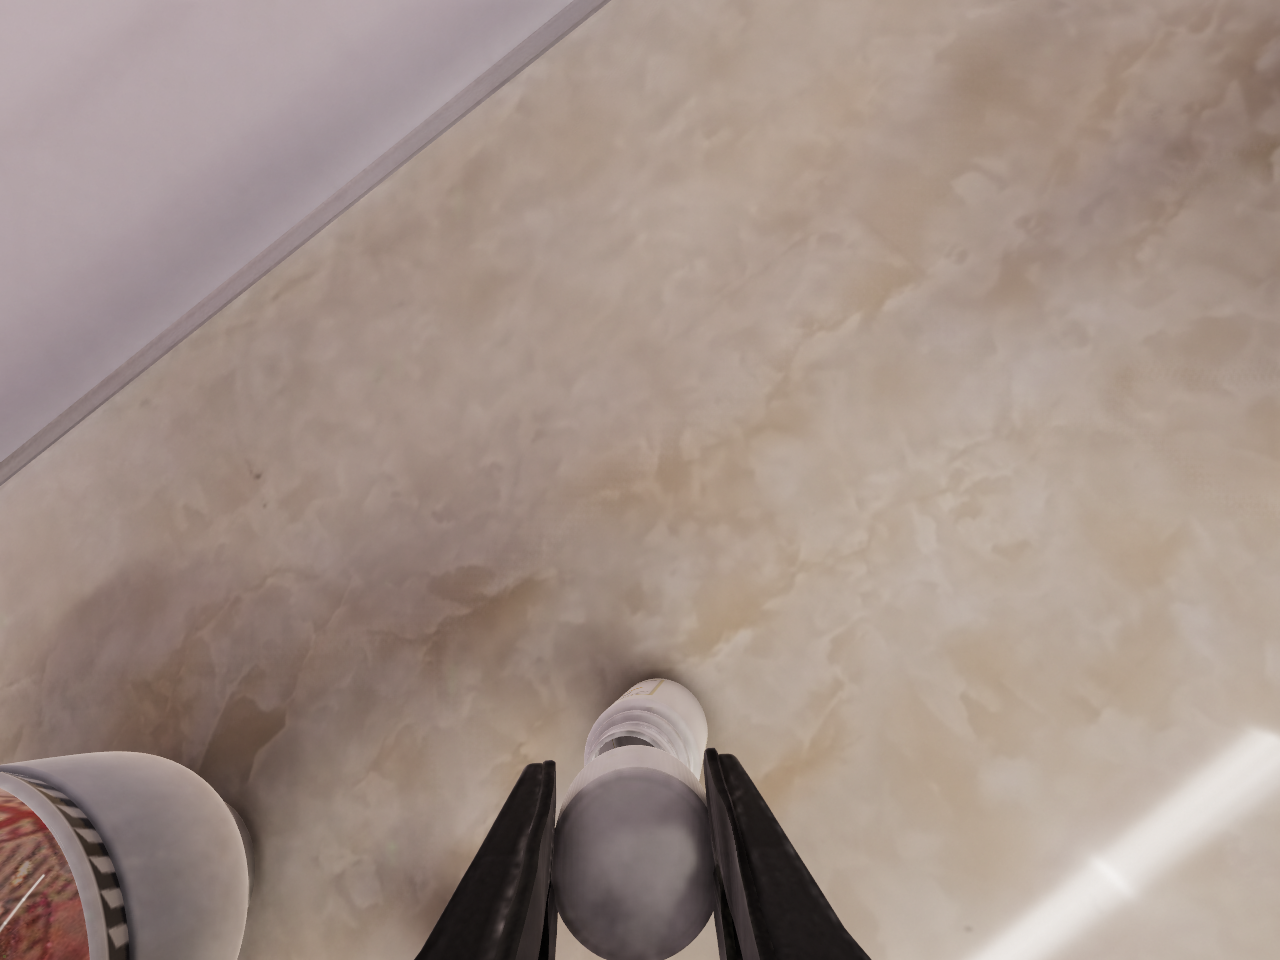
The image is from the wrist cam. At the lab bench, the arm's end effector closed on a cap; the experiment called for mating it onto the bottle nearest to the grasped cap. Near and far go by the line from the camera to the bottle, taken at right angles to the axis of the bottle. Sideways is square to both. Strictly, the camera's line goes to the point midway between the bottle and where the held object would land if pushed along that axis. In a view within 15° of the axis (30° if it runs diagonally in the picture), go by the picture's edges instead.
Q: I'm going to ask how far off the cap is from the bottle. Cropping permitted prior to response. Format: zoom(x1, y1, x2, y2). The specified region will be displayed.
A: zoom(450, 560, 850, 960)
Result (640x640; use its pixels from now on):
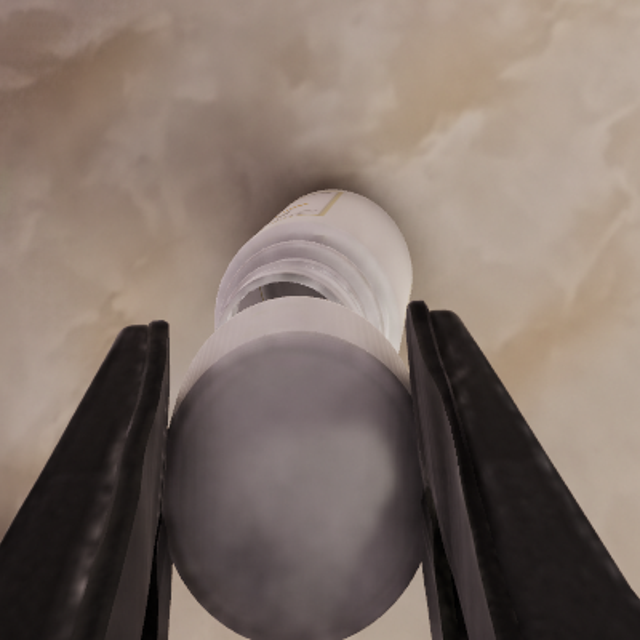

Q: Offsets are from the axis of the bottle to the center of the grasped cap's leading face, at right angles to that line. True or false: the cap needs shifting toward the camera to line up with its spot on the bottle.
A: False

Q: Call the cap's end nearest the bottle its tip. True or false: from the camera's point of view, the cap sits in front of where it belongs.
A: True

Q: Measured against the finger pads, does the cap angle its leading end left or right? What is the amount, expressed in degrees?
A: 0 deg

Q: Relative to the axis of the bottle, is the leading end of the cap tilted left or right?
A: left

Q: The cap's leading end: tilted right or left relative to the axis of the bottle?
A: left
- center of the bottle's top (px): [286, 356]
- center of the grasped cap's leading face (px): [297, 430]
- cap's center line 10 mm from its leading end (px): [297, 473]
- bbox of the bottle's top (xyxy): [212, 273, 361, 441]
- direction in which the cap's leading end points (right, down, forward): [-0.01, 0.21, 0.98]
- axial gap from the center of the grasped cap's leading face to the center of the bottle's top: 36.9 mm
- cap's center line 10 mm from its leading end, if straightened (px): [279, 471]
